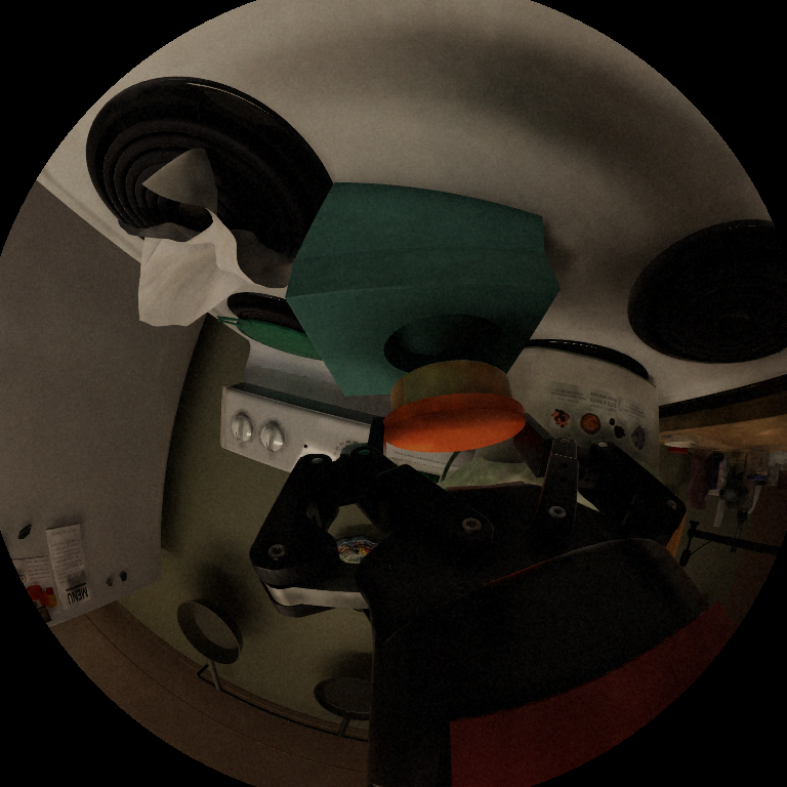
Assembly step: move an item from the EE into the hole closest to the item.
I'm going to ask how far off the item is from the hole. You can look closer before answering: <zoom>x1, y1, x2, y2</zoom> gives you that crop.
<zoom>350, 280, 590, 520</zoom>
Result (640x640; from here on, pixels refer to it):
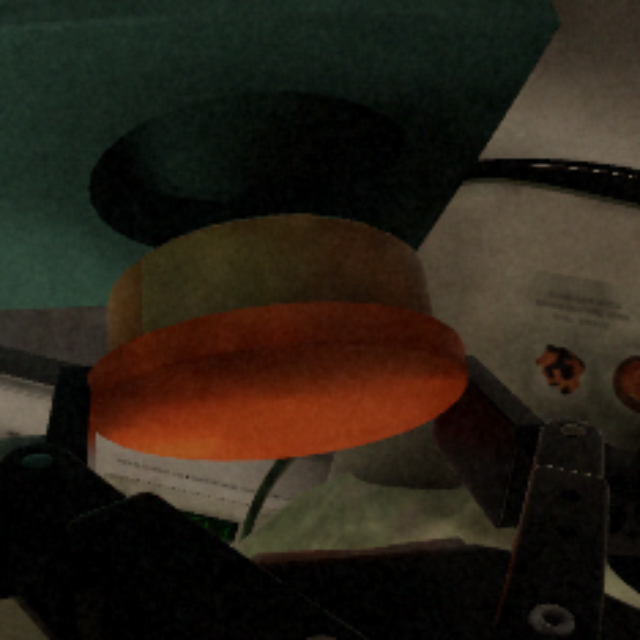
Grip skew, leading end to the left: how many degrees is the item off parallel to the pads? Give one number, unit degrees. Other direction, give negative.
0.3
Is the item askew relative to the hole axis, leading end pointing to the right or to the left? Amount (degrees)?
0.6° left
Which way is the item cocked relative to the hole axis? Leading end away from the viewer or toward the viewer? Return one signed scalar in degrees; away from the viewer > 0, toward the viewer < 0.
4.5
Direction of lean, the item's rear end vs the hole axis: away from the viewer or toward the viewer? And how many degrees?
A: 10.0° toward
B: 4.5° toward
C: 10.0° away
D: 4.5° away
B
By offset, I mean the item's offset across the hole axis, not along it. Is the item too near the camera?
No
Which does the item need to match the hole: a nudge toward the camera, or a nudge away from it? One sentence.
It needs a nudge toward the camera.
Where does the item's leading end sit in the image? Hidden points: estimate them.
[267, 293]
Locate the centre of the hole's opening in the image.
[254, 189]
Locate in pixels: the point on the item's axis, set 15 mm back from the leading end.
[273, 358]
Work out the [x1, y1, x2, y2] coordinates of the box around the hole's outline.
[89, 91, 416, 257]
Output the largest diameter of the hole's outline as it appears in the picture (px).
329
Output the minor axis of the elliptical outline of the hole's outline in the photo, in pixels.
163
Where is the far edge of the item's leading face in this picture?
[272, 350]
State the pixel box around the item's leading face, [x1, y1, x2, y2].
[110, 209, 419, 352]
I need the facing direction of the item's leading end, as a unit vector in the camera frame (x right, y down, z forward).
[-0.01, -0.90, 0.43]
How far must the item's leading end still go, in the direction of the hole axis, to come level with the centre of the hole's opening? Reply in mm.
20 mm
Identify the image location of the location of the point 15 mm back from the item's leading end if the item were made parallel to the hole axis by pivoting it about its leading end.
[273, 360]
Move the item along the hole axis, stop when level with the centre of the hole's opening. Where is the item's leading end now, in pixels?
[258, 210]
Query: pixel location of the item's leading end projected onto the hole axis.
[264, 276]
